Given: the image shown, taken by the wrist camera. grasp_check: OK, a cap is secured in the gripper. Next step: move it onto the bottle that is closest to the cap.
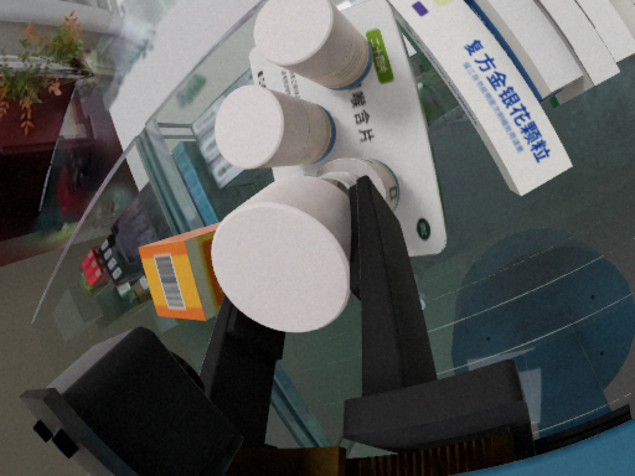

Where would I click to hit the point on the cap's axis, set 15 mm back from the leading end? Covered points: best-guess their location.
[290, 255]

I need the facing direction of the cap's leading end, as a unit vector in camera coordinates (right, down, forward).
[0.27, -0.42, 0.87]

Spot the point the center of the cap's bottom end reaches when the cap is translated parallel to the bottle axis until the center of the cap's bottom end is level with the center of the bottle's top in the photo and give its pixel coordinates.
[340, 217]

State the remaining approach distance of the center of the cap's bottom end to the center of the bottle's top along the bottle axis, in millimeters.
33.6 mm

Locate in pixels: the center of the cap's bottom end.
[305, 234]

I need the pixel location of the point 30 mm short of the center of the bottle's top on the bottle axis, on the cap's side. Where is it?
[294, 217]

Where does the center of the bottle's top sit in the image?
[327, 205]

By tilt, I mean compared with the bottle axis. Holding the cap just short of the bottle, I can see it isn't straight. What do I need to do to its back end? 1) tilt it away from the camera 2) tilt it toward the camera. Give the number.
1

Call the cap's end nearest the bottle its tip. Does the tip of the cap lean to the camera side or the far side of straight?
It leans to the far side, by 3°.

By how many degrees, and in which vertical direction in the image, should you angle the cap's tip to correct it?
14° down

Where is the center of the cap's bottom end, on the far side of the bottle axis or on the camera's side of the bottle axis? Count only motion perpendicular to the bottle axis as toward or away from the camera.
Camera's side

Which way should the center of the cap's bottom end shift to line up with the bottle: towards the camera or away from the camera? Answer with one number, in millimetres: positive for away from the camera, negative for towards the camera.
3.5

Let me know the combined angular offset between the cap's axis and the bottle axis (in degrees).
14
